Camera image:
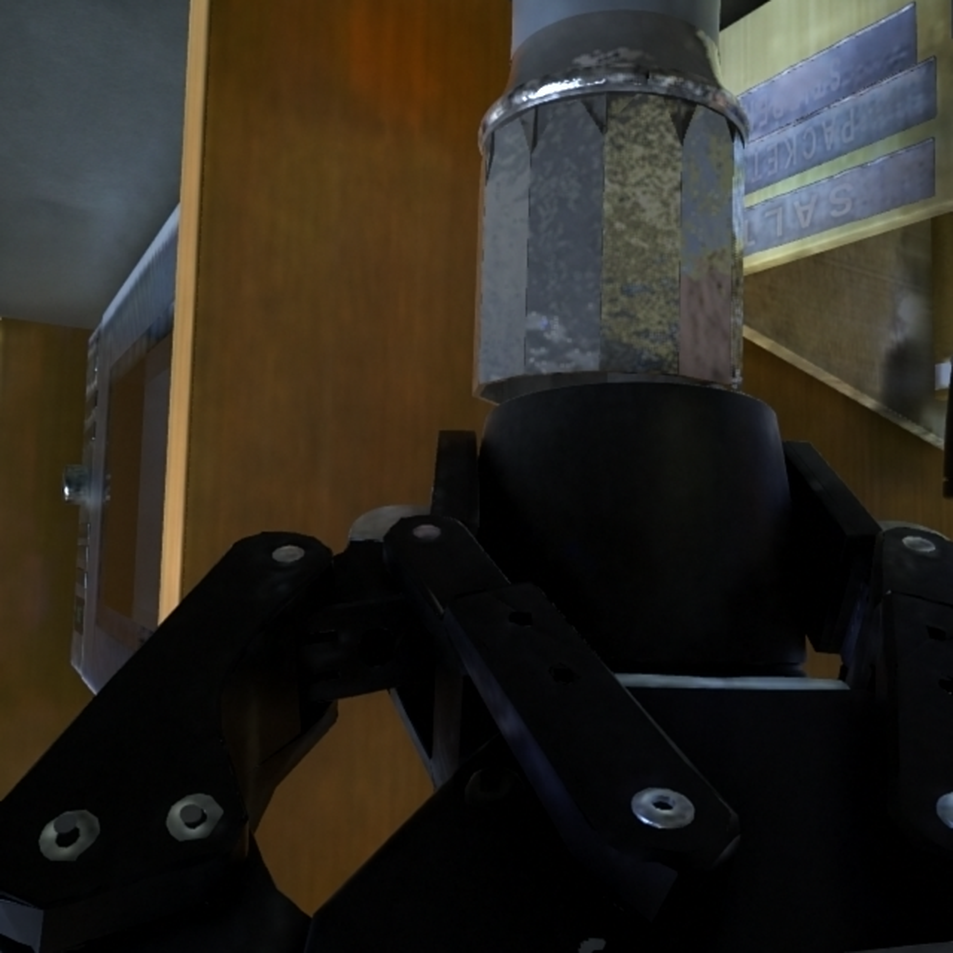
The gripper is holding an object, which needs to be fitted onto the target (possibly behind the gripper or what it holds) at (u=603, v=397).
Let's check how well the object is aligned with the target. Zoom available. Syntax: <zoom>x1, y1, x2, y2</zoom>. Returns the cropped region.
<zoom>433, 200, 953, 720</zoom>
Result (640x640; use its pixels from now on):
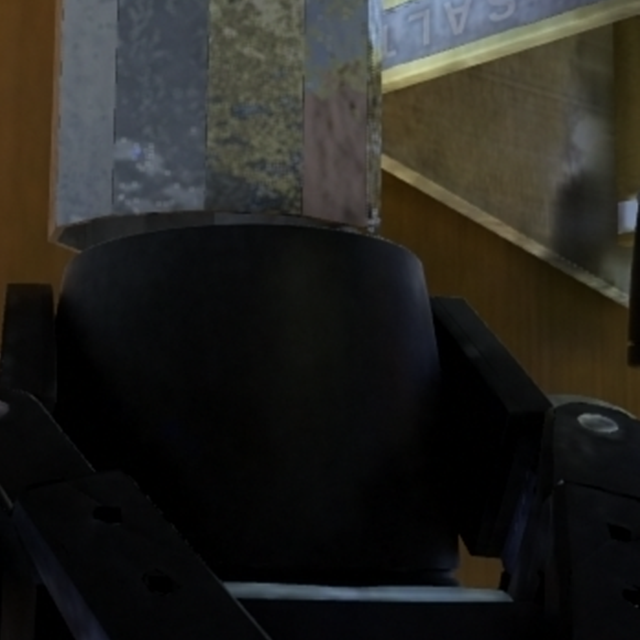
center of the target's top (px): (210, 243)
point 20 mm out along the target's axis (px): (208, 373)
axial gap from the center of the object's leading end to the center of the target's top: 5.2 mm
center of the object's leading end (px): (238, 270)
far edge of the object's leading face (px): (236, 306)
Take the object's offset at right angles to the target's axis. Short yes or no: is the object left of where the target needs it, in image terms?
No
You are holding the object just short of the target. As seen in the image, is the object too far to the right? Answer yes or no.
Yes
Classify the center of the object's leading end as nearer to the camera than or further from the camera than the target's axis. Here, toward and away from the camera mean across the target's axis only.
nearer
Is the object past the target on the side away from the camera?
No
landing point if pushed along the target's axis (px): (238, 234)
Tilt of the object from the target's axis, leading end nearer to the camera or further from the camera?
further
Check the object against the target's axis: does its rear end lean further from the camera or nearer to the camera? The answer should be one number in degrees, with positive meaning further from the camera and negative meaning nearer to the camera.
-5
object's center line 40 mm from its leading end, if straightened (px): (234, 546)
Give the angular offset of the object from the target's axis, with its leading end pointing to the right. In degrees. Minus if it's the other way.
-1
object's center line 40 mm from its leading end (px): (239, 548)
